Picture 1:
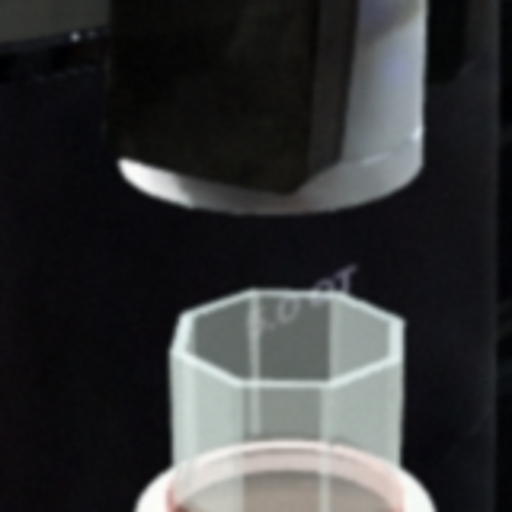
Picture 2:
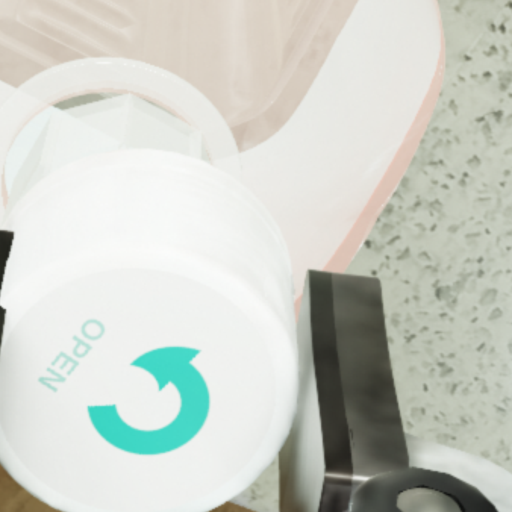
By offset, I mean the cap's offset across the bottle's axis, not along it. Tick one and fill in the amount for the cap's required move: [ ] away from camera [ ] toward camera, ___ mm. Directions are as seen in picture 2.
Away from camera, 3.9 mm
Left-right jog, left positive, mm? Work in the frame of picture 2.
3.6 mm
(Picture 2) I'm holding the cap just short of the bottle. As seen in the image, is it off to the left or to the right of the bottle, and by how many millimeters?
To the right, 3.6 mm
